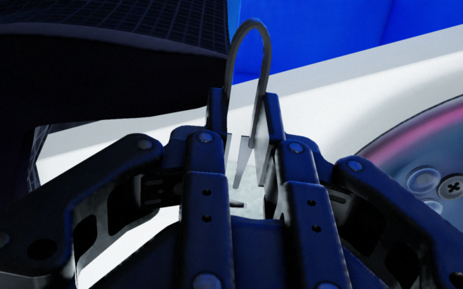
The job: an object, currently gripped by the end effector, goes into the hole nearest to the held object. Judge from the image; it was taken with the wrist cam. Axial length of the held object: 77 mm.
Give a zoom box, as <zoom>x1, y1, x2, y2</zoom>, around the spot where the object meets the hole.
<zoom>150, 100, 290, 240</zoom>
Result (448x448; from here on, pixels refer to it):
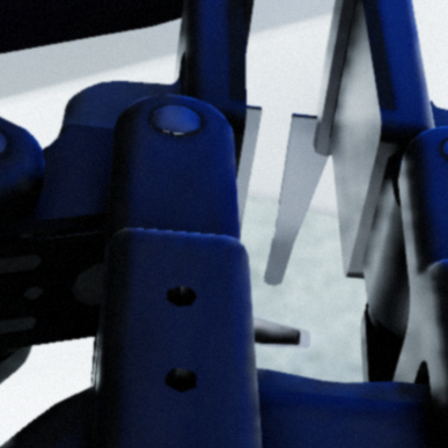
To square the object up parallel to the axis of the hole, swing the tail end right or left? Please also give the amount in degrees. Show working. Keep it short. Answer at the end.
Leading end at [249, 280]
30 mm back along its center line: [279, 97]
If it were straight, that would be at [305, 110]
The difference has a component of 28.5 px left
At about 7.49 px/mm, that's 28.5 / 7.49 = 3.8 mm
Its tail end leans asin(3.8 / 30) = 7° that way, so its leading end points right
Answer: 7° right
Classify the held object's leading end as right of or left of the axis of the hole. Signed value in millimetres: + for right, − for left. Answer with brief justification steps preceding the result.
Leading end at [249, 280], hole at [245, 328]
Gap along the axis ≈ 10.3 mm
Pushed straight in, it lands at [232, 331]
Its miss has a component of 10.9 px left
Scale that way ≈ 6.68 px/mm
Offset = 10.9 / 6.68 = 1.6 mm
Answer: -1.6
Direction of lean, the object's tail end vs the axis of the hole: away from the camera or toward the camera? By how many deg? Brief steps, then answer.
If it were straight, the object would be seen about 52° from end-on
It's seen about 55° from end-on
Its tail end leans 55 - 52 = 3° away from the camera, so its leading end points toward the camera
Answer: 3° away
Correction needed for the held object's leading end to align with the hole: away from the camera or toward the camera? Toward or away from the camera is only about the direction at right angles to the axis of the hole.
Away
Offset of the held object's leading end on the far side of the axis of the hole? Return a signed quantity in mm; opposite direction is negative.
-1.7
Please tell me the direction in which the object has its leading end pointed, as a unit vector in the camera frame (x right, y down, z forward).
[-0.14, 0.87, 0.48]
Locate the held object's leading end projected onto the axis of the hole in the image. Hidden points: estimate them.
[262, 276]
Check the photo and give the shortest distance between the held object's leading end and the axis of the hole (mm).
2.3
